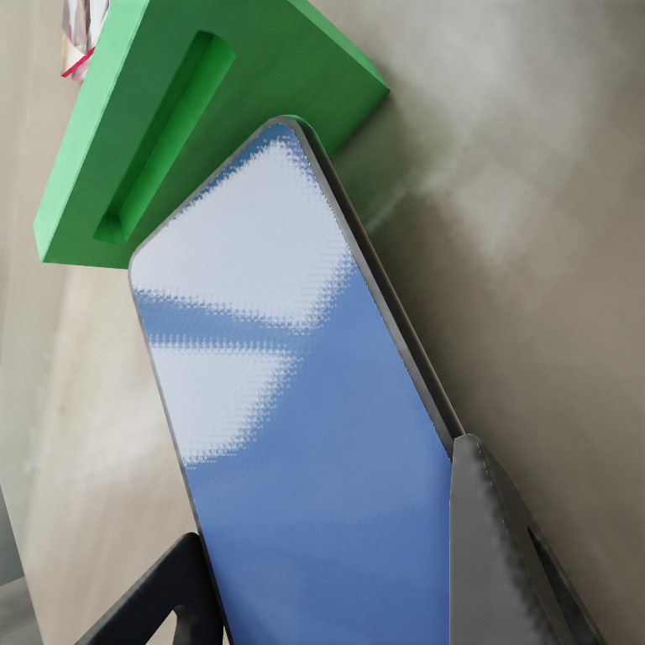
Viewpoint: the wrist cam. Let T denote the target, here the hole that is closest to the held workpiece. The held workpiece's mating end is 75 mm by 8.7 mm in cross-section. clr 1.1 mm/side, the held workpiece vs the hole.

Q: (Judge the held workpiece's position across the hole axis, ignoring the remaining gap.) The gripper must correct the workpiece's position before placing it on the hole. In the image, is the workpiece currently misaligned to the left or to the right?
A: To the right
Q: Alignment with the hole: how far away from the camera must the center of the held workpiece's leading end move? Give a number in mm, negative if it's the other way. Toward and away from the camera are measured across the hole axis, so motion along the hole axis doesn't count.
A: -2.6
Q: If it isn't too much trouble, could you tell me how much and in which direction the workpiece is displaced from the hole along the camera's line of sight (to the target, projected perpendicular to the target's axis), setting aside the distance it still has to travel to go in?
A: 2.6 mm away from the camera
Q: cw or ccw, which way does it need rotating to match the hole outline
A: ccw
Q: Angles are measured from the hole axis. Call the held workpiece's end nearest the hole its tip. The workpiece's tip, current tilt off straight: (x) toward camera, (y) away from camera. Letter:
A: x
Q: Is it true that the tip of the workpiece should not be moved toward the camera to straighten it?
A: Yes
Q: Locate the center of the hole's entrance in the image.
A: (153, 160)
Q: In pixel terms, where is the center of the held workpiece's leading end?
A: (203, 194)
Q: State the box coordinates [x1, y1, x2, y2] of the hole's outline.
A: [92, 32, 234, 243]
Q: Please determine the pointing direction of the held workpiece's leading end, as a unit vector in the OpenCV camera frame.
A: [-0.38, -0.89, 0.27]
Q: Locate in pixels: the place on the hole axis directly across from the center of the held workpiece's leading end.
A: (165, 196)
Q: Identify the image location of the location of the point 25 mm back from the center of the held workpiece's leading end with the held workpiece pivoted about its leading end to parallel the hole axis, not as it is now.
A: (230, 264)
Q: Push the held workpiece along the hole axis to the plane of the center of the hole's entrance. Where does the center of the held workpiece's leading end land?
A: (189, 159)
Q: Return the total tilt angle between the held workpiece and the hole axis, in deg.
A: 2.5
